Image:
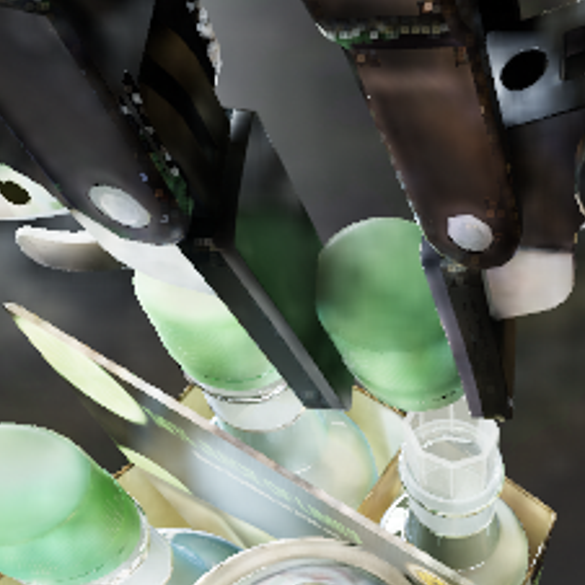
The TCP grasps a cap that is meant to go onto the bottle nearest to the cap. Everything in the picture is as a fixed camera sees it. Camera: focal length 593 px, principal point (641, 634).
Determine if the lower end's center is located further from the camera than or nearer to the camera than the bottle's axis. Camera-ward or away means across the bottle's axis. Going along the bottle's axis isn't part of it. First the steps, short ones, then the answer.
Lower end at (418, 351), bottle at (451, 427)
Gap along the axis ≈ 19.5 mm
Pushed straight on, it lands at (424, 414)
Its miss has a component of 11.8 px further from the camera
Scale that way ≈ 3.86 px/mm
Offset = 11.8 / 3.86 = 3.1 mm
So: Further

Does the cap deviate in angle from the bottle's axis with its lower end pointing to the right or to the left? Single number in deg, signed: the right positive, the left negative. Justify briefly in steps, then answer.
Lower end at (418, 351)
10 mm back along its center line: (403, 317)
If it were straight, that would be at (415, 311)
The difference has a component of 11.9 px to the left
At about 6.05 px/mm, that's 11.9 / 6.05 = 2.0 mm
Its rear end leans asin(2.0 / 10) = 12° that way, so its lower end points to the right
So: +12

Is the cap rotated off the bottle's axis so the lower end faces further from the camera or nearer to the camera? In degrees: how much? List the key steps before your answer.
Lower end at (418, 351)
10 mm back along its center line: (403, 317)
If it were straight, that would be at (415, 311)
The difference has a component of 6.3 px nearer to the camera
At about 4.62 px/mm, that's 6.3 / 4.62 = 1.4 mm
Its rear end leans asin(1.4 / 10) = 8° that way, so its lower end points further from the camera
So: 8° further
